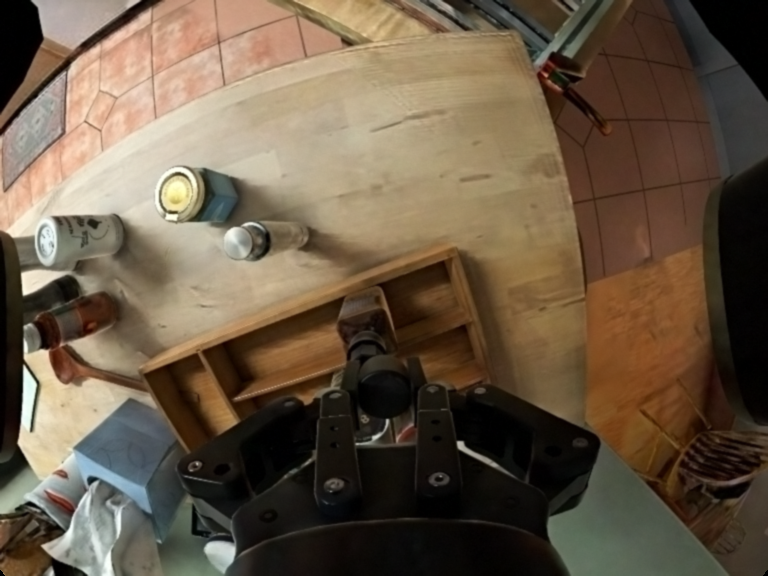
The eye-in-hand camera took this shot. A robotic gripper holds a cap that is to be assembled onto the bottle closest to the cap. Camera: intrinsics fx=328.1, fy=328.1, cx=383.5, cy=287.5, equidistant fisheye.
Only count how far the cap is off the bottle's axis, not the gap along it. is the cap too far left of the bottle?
no
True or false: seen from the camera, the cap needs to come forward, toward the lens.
False
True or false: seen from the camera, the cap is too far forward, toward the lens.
True
